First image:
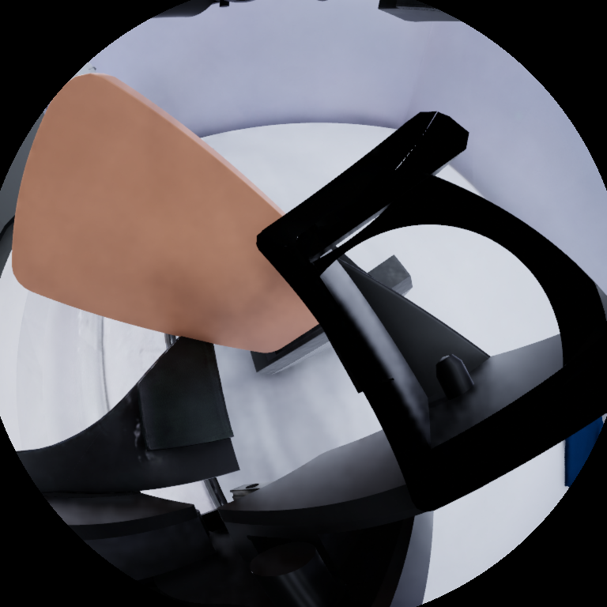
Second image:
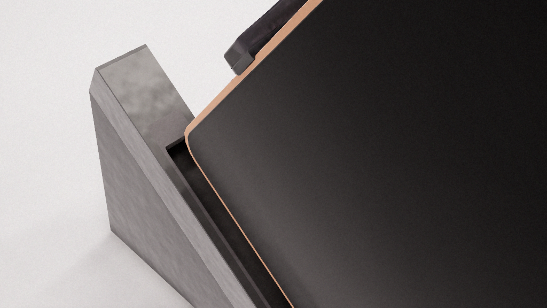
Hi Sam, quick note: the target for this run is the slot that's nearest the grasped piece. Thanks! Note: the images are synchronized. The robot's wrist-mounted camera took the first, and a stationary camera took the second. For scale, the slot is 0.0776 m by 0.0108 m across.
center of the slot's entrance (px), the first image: (314, 322)
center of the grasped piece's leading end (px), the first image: (310, 321)
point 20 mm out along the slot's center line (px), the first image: (299, 315)
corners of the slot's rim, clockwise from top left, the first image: (271, 342), (357, 286), (364, 298), (275, 354)
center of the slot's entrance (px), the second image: (242, 236)
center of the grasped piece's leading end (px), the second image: (254, 228)
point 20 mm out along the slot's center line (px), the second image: (265, 228)
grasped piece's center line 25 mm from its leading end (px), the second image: (287, 217)
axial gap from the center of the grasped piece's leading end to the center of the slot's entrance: 8.1 mm
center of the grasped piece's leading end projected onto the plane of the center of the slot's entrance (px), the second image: (245, 231)
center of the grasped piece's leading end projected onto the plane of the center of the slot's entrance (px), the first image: (316, 324)
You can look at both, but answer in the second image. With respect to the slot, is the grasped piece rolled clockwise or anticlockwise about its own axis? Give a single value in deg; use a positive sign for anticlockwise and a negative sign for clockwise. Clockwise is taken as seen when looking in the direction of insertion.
0
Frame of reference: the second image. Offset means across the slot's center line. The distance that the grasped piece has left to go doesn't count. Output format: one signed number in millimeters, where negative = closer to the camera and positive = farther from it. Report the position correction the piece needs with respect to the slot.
-1.7
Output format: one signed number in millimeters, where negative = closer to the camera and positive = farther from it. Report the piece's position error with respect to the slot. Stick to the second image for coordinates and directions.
1.7
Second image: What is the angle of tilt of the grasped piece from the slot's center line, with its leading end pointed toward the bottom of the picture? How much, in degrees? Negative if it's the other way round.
-1
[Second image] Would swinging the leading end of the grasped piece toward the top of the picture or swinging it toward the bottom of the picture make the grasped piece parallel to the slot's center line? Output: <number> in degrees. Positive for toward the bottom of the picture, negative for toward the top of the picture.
1
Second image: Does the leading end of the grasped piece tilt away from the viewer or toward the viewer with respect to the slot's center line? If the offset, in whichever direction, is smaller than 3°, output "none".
none
